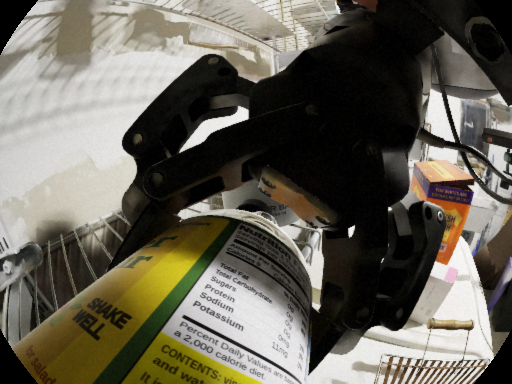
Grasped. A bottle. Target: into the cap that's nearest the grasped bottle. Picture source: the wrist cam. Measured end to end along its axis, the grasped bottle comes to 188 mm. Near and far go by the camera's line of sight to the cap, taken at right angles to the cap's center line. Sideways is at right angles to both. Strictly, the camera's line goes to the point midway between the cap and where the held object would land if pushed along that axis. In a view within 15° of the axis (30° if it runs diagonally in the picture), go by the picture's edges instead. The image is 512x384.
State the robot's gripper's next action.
Swing the bottle's rear end 7.4° away from the camera, pivoting on its leading end. Move the bottle 8.1 mm left and 4.1 mm away from the camera. Then slide it straight in.
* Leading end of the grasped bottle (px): (260, 227)
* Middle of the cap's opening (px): (250, 222)
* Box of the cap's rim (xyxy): [233, 205, 268, 237]
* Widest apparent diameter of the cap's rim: 37 px
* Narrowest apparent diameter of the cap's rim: 30 px
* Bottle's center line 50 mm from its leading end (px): (239, 267)
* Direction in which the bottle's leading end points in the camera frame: [0.24, -0.25, 0.94]
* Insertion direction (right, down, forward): [0.29, -0.35, 0.89]
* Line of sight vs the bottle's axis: 27.3°
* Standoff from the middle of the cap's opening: 4.8 mm
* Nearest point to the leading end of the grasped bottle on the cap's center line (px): (248, 225)
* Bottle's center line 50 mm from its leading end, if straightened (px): (234, 275)
